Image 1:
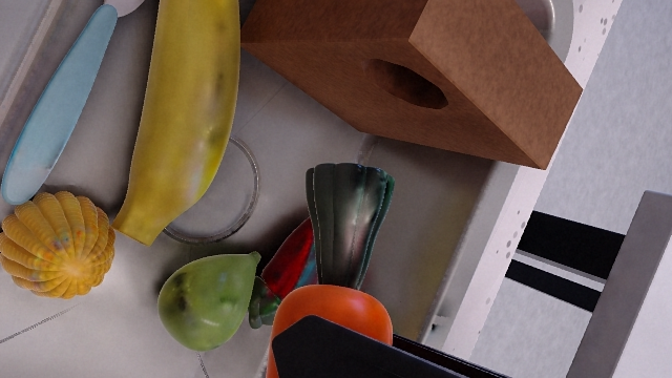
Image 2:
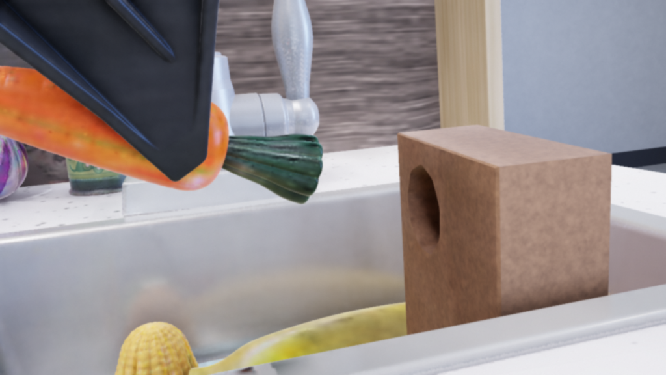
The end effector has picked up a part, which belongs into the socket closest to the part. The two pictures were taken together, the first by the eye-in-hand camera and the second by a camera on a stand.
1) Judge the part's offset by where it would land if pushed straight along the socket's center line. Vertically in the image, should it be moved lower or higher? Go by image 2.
Lower
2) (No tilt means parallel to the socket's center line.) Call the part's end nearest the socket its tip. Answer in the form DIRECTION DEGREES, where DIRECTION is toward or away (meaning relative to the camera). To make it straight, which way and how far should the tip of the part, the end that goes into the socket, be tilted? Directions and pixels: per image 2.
toward 11.5
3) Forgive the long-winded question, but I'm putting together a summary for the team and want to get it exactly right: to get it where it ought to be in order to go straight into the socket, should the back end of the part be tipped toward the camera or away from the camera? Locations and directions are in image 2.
Away
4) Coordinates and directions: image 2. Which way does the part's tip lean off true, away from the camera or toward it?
Away
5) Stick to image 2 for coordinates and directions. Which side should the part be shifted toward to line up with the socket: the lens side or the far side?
the lens side
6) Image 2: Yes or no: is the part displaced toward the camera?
No
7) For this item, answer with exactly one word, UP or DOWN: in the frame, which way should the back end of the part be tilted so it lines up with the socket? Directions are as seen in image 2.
DOWN
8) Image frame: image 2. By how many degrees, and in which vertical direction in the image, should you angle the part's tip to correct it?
17.8° up
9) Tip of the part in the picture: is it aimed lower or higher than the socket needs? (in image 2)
lower
